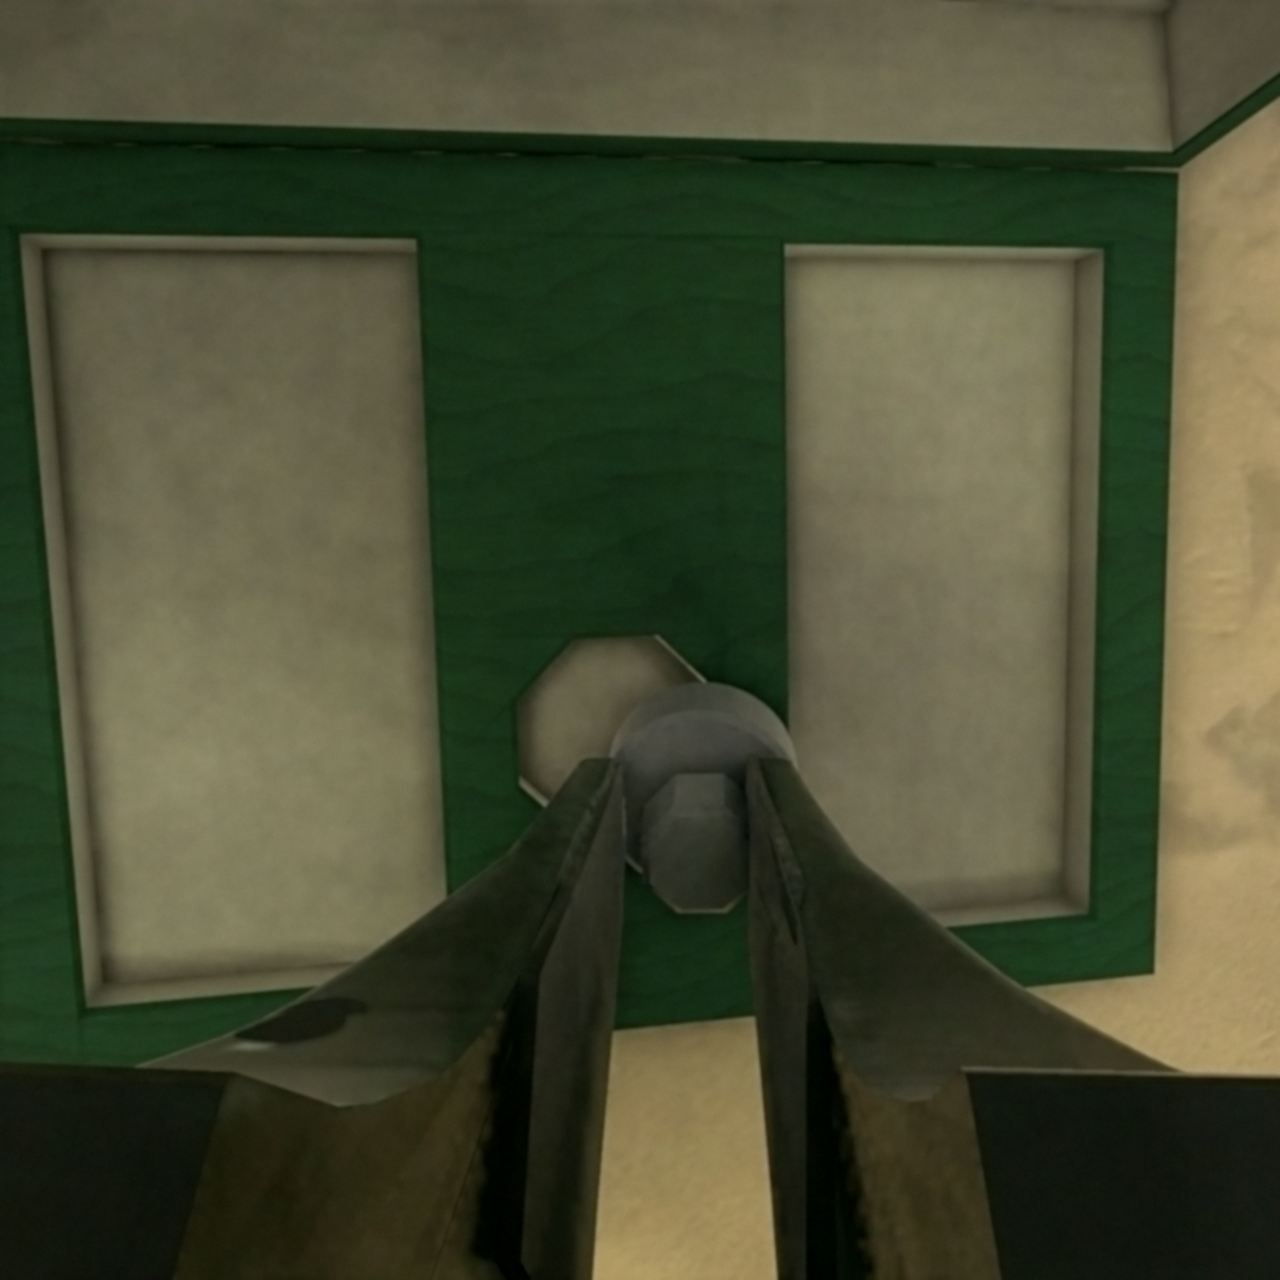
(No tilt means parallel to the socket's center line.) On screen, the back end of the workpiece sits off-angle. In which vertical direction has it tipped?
Down
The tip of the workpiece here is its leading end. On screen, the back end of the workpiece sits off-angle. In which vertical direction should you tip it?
Up
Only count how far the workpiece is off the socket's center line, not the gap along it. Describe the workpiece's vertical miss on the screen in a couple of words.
Too far down
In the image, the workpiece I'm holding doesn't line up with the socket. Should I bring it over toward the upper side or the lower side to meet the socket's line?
upper
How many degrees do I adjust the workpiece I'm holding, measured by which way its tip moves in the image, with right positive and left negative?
-13°
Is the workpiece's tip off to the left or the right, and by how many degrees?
The right, 13°
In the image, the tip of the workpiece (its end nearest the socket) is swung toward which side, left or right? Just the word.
right
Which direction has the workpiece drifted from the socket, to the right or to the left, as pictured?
It has drifted to the right.
